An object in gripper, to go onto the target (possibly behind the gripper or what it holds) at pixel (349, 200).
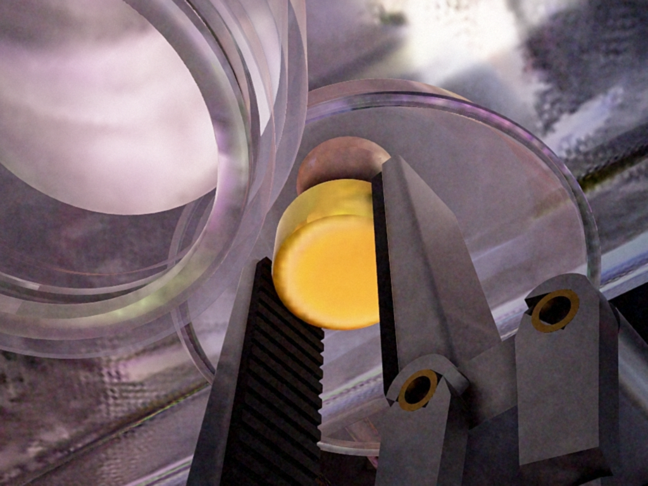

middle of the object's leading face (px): [344, 238]
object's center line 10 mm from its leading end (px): [346, 264]
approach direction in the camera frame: [-0.01, -0.49, 0.87]
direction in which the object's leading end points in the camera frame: [-0.02, -0.58, 0.82]
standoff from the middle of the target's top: 6 mm
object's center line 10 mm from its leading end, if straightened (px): [345, 260]
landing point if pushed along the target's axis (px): [343, 226]
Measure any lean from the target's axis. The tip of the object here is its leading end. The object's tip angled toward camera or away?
toward
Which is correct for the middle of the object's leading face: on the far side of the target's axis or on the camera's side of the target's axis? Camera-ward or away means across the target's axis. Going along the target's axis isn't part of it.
far side
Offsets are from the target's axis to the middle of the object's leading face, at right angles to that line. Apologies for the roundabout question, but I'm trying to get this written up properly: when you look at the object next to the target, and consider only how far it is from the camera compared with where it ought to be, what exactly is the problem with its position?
It's too far from the camera
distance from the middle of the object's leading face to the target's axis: 7 mm
